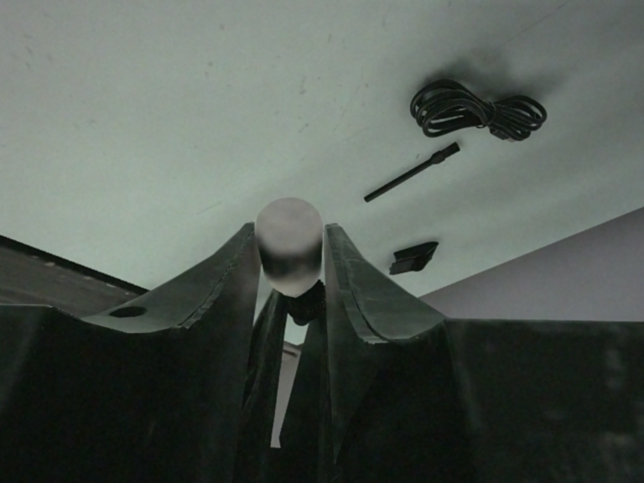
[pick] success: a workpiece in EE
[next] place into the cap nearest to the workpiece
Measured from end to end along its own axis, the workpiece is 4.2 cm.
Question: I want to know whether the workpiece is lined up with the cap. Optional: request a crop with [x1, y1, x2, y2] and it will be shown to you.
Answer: [230, 190, 380, 340]
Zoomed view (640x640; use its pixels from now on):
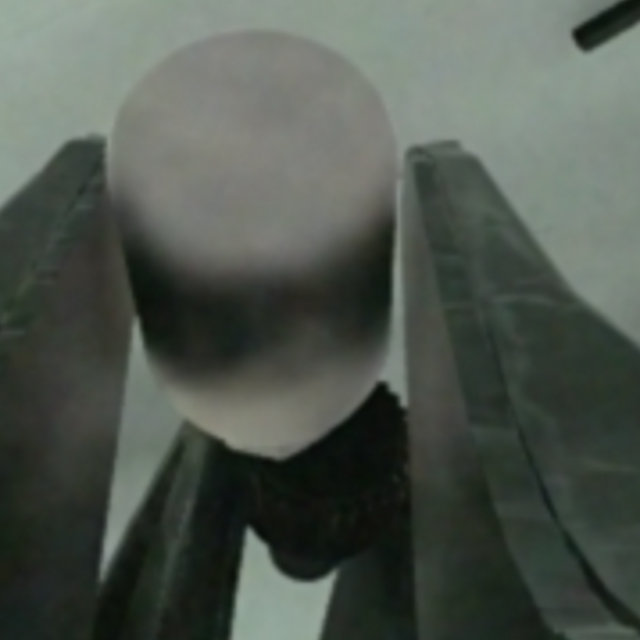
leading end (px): (273, 395)
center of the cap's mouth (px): (327, 430)
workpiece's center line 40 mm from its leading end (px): (252, 149)
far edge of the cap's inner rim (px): (337, 366)
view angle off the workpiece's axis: 25 degrees
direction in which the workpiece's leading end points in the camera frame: [-0.02, 0.50, 0.87]
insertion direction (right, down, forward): [-0.12, 0.59, 0.80]
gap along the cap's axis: 3.7 mm
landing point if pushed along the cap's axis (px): (270, 417)

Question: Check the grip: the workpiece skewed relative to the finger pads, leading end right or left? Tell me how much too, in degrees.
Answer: right, 1 degree

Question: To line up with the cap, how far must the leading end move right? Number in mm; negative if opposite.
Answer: 5.2

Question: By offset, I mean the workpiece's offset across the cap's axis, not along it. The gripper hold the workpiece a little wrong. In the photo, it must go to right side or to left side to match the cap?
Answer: Right side

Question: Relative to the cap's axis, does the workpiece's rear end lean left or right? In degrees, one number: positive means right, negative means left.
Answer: -5

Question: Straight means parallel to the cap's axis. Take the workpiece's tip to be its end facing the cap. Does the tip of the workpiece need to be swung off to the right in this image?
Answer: No.

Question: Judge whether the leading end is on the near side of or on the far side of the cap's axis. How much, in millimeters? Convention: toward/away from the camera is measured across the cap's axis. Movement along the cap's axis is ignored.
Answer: far side, 0.4 mm

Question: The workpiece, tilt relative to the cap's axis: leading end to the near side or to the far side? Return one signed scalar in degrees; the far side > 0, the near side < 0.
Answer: 7

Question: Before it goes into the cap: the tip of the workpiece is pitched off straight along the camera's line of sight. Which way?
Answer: Away from the lens
